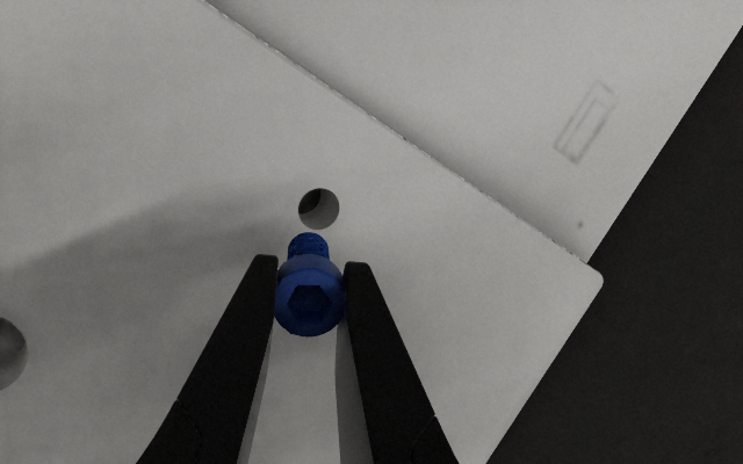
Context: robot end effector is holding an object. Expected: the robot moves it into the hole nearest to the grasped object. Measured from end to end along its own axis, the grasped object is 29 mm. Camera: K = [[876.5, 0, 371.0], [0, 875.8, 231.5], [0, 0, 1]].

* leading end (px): (308, 250)
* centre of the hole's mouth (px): (319, 209)
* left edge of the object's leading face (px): (287, 250)
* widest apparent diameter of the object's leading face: 41 px
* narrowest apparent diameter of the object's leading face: 38 px
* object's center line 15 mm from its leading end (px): (308, 276)
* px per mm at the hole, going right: 4.5
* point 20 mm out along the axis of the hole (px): (348, 233)
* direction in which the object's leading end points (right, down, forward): [-0.07, -0.30, 0.95]
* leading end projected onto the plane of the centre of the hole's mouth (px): (295, 237)
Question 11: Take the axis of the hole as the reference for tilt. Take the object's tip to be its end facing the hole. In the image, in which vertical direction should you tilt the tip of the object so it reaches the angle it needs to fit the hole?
Down
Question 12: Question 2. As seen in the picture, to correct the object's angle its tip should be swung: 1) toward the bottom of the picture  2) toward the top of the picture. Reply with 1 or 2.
1
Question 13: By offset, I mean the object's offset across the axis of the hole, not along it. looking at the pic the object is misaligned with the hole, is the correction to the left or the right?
to the right
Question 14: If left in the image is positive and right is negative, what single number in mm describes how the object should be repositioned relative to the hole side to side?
-5.3 mm
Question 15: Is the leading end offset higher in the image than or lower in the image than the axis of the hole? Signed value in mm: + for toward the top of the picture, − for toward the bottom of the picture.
-5.9
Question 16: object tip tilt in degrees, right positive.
15
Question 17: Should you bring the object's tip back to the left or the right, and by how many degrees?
The left, 15°
